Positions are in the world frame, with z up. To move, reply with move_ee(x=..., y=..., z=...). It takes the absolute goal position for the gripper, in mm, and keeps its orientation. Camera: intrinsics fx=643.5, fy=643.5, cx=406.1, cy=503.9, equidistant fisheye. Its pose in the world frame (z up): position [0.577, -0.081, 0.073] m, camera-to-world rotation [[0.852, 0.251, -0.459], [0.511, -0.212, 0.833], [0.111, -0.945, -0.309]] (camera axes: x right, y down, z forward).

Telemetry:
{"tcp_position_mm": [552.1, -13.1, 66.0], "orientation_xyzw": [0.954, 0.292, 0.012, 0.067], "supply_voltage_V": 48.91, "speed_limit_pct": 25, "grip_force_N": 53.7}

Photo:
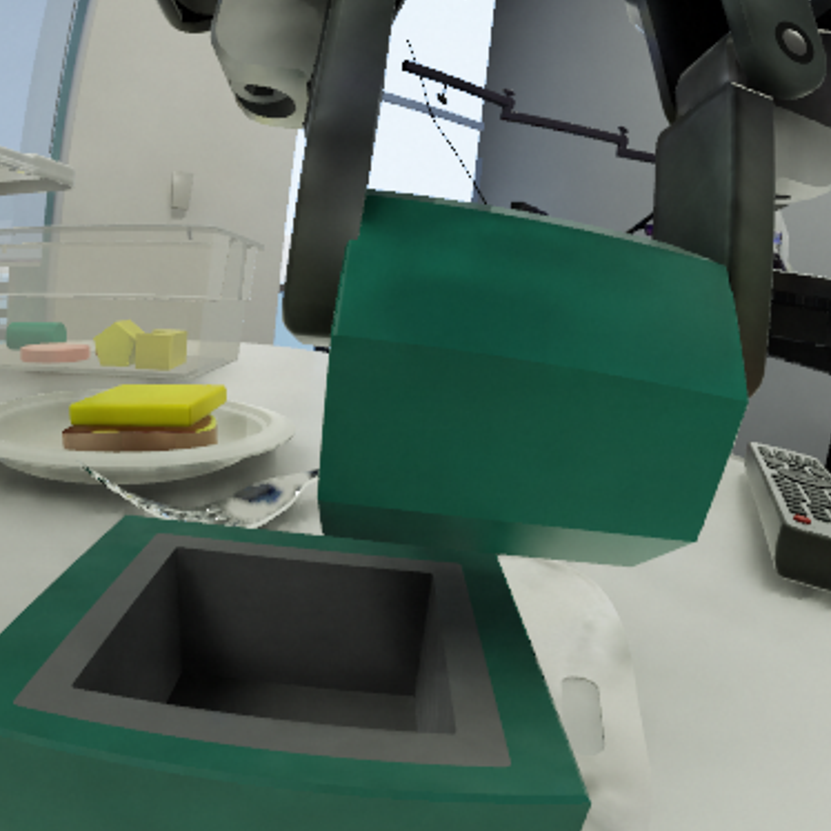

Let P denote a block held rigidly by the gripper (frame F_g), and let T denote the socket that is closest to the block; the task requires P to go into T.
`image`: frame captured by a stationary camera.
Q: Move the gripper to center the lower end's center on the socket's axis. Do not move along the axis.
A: move_ee(x=536.4, y=-33.1, z=66.0)
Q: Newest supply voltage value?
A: 48.91 V
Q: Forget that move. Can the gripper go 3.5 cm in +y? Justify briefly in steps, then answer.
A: Now at [552.1, -13.1, 66.0]
Move by [0.0, 35.0, 0.0]
x: 552.1 + 0.0 = 552.1
y: -13.1 + 35.0 = 21.9
z: 66.0 + 0.0 = 66.0
=> move_ee(x=552.1, y=21.9, z=66.0)
